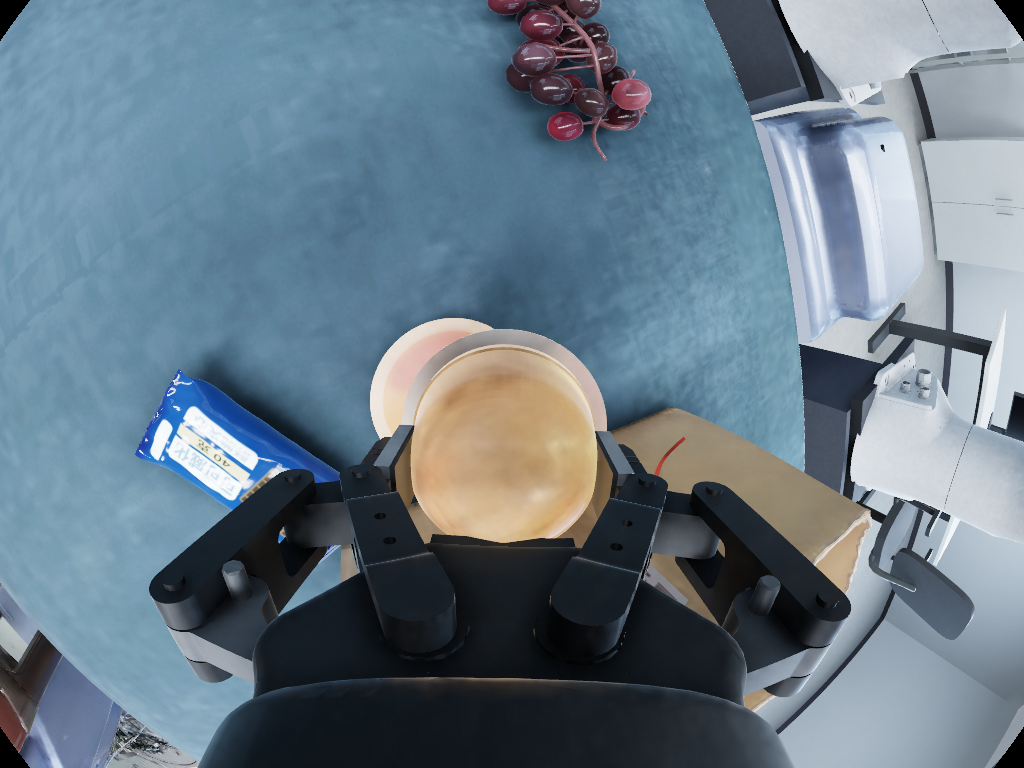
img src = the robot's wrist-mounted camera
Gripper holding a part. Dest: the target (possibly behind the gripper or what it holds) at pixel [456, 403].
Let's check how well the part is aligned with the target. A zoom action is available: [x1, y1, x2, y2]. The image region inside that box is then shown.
[350, 210, 760, 620]
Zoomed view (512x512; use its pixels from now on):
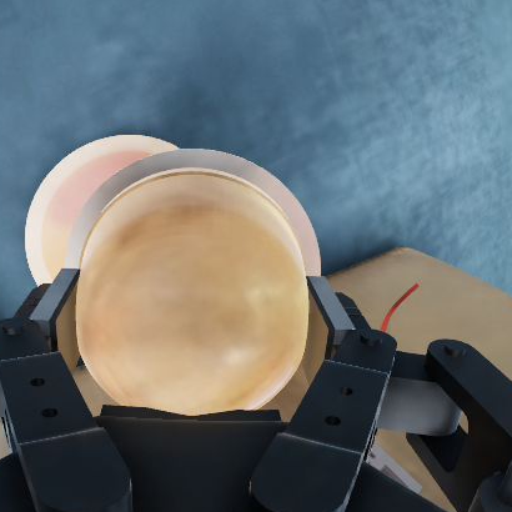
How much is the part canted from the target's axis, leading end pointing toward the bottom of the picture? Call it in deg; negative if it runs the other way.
-1
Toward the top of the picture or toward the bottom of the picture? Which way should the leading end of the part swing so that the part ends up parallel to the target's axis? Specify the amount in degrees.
1° down
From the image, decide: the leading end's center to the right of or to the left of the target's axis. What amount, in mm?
10.7 mm right
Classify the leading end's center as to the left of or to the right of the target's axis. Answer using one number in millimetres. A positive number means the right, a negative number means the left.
10.7
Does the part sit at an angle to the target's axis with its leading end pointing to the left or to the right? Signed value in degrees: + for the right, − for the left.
19
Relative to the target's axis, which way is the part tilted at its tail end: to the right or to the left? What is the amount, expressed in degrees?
19° left
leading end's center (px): [198, 282]
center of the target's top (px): [133, 241]
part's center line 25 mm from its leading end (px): [198, 314]
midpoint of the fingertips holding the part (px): [192, 305]
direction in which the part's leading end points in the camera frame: [-0.01, -0.26, 0.96]
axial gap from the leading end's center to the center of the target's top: 53.5 mm
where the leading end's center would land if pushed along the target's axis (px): [157, 239]
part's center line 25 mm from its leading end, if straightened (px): [225, 311]
